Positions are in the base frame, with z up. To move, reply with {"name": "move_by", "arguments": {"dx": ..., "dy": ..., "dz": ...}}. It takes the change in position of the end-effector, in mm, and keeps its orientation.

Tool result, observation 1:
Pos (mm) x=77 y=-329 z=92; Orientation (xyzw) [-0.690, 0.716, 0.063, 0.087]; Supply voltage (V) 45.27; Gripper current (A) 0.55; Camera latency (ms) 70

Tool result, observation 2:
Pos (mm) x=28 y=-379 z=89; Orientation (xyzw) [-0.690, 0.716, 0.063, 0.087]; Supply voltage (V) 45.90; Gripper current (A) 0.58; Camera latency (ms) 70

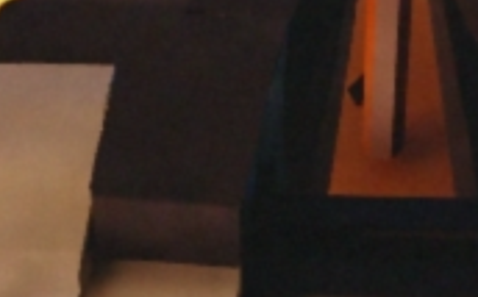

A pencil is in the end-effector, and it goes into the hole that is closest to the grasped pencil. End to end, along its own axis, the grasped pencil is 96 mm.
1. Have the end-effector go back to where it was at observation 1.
{"name": "move_by", "arguments": {"dx": 49, "dy": 50, "dz": 3}}
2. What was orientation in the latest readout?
[-0.690, 0.716, 0.063, 0.087]
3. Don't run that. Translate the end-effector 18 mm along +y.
{"name": "move_by", "arguments": {"dx": 0, "dy": 18, "dz": 0}}
